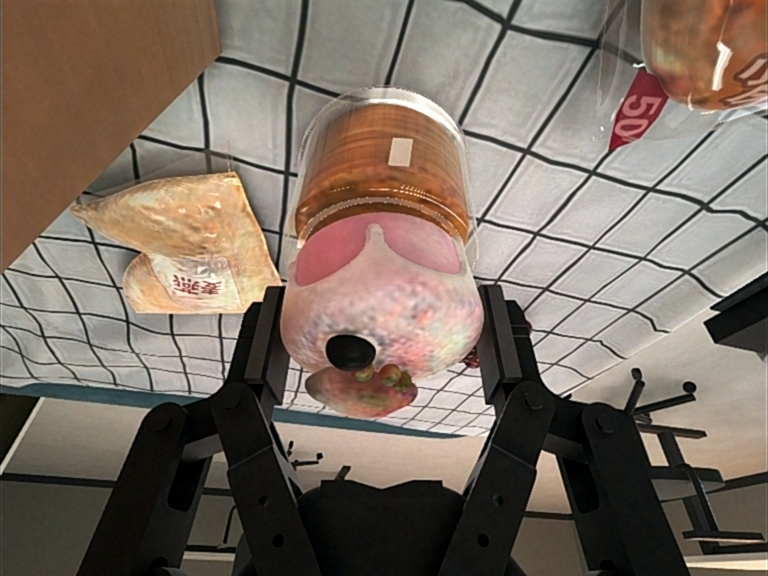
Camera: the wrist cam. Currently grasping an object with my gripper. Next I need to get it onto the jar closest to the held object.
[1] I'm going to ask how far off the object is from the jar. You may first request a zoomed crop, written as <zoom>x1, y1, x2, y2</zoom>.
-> <zoom>180, 110, 530, 460</zoom>
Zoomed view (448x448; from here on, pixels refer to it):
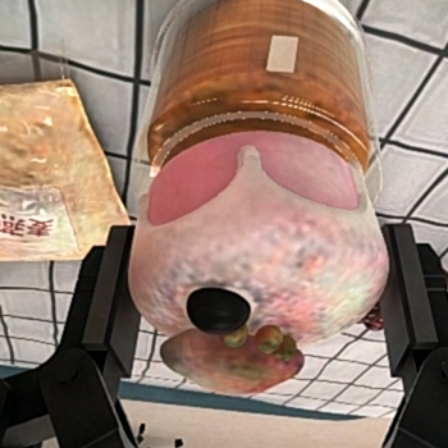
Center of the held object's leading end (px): [257, 202]
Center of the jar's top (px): [256, 196]
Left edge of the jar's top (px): [132, 190]
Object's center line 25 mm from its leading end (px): [263, 271]
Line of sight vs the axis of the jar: 49 deg
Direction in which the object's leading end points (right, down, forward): [-0.07, -0.80, 0.59]
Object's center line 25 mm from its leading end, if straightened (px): [254, 271]
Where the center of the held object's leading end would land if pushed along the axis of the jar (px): [258, 187]
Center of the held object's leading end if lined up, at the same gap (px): [256, 211]

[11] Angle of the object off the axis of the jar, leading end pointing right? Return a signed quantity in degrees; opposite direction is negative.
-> -6

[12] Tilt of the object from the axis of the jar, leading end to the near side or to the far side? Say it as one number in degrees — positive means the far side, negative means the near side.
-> -1

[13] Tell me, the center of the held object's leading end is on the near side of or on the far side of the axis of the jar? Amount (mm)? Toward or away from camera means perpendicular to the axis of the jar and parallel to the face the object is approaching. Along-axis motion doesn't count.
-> 4 mm to the near side

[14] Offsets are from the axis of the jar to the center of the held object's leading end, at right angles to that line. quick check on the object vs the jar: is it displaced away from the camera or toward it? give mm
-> toward the camera, 4 mm
